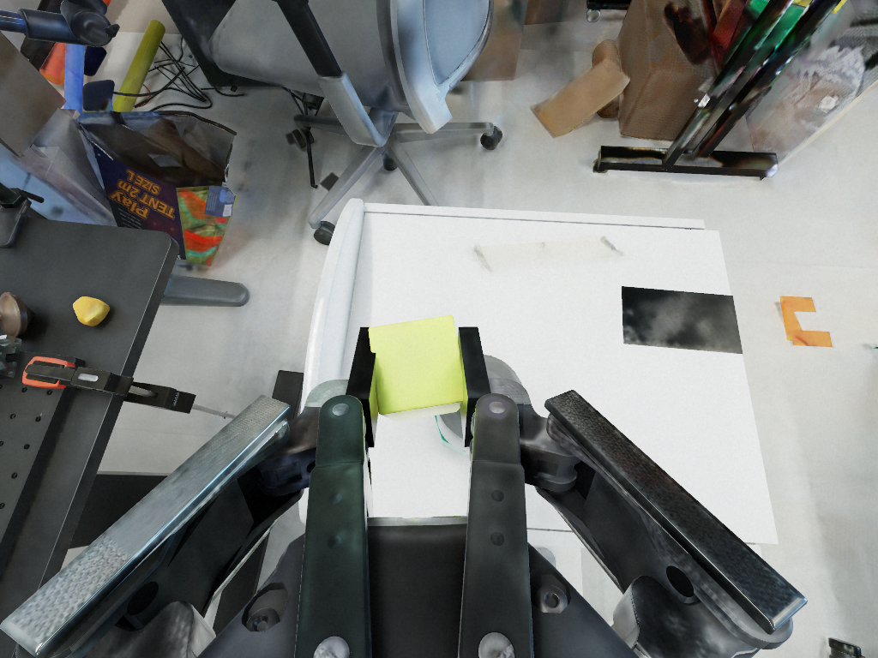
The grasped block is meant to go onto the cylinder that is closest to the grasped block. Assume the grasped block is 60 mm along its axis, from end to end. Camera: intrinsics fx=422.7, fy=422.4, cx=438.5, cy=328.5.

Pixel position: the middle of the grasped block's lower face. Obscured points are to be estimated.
(421, 385)
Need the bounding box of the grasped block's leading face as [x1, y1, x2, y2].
[386, 349, 457, 422]
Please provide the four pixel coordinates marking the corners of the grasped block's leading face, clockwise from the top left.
(386, 359), (447, 349), (457, 411), (394, 422)
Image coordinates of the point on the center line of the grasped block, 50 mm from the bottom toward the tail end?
(418, 368)
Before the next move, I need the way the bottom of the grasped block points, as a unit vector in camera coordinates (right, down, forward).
[-0.01, 0.25, 0.97]
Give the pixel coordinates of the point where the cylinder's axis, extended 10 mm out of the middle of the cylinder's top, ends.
(481, 394)
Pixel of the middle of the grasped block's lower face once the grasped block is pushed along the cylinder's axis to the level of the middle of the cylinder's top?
(422, 389)
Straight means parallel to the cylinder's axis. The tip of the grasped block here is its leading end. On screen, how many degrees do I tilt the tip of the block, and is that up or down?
5°, down
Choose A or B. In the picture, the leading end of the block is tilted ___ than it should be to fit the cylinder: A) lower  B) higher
B
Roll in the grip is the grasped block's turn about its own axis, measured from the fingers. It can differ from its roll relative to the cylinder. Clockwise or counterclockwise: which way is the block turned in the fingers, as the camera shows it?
counterclockwise
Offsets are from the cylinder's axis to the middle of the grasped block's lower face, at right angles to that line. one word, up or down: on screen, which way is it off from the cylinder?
up
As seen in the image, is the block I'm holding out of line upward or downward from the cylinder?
upward
